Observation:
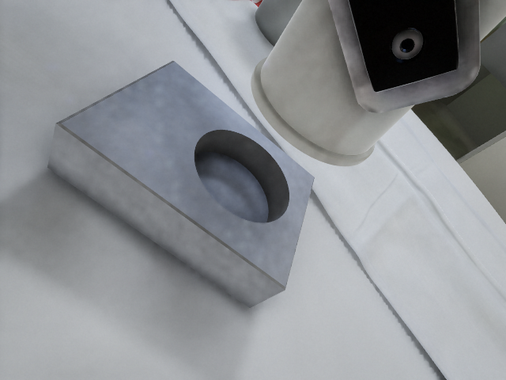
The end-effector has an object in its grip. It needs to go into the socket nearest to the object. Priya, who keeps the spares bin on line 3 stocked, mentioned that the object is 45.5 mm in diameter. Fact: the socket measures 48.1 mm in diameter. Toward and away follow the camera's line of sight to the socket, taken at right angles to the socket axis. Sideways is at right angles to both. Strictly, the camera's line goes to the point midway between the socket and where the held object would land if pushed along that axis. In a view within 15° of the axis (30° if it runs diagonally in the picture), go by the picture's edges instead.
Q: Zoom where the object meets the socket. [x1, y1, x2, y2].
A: [110, 30, 410, 330]
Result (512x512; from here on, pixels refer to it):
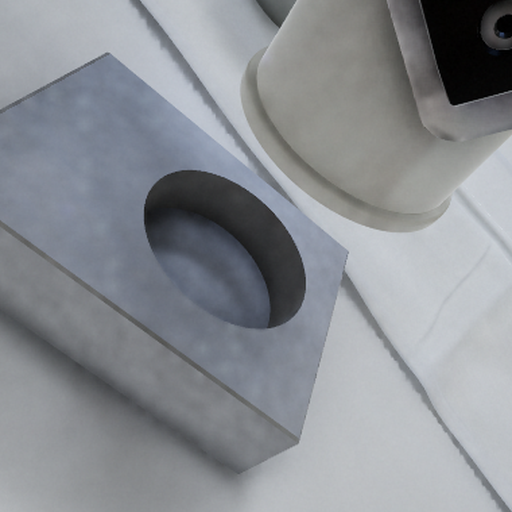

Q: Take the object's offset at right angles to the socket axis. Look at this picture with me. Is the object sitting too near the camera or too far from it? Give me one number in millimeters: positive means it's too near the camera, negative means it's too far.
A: +6.1 mm

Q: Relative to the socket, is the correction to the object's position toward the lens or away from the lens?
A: Away from the lens

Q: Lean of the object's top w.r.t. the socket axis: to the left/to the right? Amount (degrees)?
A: left, 5°

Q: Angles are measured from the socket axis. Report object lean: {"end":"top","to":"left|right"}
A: {"end":"top","to":"left"}

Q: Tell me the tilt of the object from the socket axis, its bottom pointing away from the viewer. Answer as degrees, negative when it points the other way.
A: 7

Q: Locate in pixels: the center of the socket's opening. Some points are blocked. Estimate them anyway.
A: [231, 243]

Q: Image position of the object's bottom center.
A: [347, 136]

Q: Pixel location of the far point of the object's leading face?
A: [381, 98]

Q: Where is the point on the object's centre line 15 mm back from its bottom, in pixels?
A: [398, 72]

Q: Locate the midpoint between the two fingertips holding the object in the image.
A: [509, 59]

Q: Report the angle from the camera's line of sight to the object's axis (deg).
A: 62°

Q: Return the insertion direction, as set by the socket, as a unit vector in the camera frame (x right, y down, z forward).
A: [-0.55, 0.53, 0.64]

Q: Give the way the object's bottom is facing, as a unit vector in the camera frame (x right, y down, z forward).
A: [-0.43, 0.53, 0.73]

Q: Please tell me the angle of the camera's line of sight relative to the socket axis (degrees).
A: 51°

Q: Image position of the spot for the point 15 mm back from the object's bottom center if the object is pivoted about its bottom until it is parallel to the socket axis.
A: [407, 75]

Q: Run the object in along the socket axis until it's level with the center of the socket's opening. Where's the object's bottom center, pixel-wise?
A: [226, 260]

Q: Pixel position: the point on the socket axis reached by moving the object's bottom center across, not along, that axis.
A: [348, 121]
